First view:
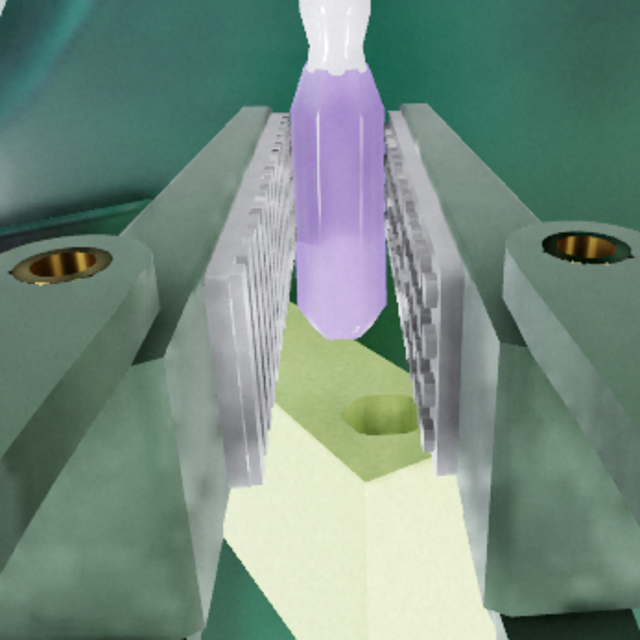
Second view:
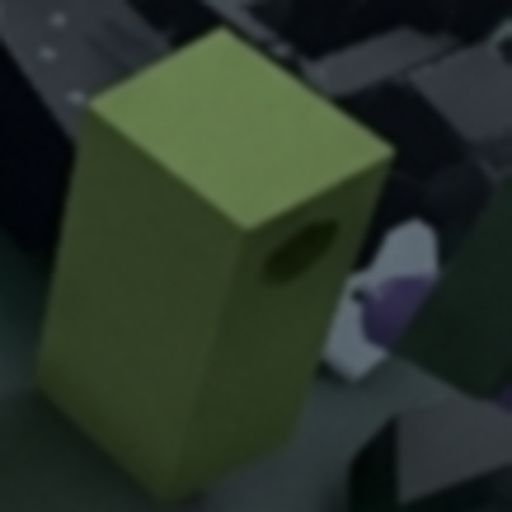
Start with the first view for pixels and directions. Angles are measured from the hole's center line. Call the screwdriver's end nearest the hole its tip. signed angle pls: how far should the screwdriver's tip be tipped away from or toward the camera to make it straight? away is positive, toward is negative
-9°

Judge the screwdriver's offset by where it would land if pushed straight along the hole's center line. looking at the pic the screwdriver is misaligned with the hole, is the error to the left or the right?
to the left

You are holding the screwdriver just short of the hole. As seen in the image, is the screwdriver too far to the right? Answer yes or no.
No

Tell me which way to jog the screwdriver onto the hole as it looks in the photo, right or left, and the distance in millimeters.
Right, 8 millimeters
